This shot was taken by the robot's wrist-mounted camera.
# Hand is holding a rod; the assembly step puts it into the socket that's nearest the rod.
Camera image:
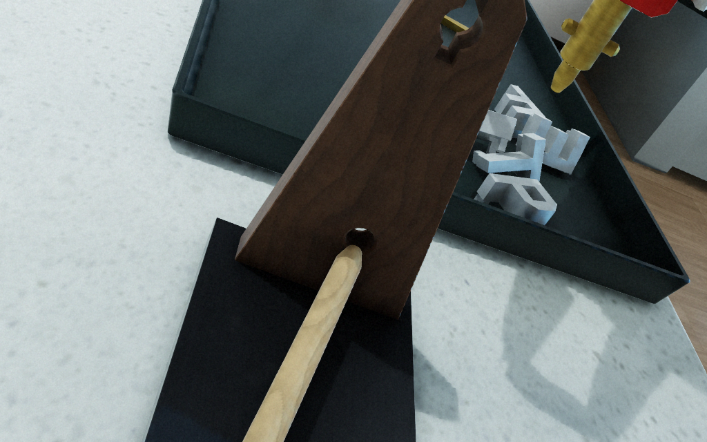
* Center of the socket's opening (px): (359, 241)
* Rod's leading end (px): (353, 252)
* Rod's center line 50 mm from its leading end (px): (298, 367)
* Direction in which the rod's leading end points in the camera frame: [0.27, -0.52, 0.81]
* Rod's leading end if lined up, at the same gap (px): (359, 245)
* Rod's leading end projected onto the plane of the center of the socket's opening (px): (354, 247)

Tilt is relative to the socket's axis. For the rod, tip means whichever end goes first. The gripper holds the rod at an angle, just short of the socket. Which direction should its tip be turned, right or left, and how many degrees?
Left, 13.2 degrees

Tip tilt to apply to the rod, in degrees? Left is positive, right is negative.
+13.2°

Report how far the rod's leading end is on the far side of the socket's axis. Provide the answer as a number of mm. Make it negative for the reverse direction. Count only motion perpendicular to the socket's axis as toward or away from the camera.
2.6

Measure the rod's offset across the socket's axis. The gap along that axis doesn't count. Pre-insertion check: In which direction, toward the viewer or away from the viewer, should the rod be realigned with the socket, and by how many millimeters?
Toward the viewer, 2.6 mm

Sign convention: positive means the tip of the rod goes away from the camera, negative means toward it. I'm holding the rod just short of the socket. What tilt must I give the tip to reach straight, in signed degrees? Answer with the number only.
-3.2
